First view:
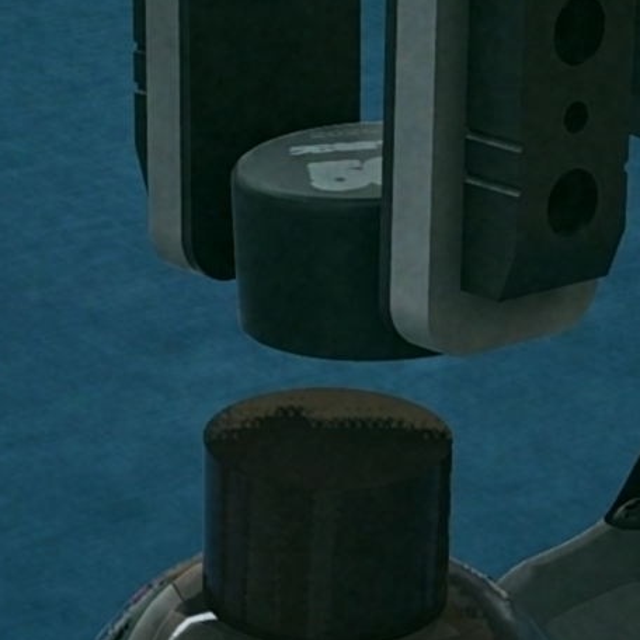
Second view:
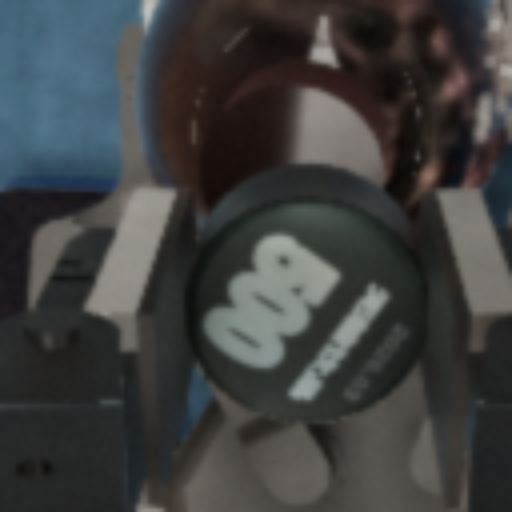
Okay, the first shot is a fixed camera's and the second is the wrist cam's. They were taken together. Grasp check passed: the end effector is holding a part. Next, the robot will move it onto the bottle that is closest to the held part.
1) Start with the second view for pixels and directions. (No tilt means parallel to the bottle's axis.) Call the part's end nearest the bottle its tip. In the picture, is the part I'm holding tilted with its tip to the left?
Yes
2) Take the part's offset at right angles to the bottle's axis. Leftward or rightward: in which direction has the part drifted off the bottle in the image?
Rightward
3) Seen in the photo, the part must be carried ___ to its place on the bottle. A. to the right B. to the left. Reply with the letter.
B
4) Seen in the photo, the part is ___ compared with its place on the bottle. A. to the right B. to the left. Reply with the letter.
A
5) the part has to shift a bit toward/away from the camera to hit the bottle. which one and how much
toward, 8 mm
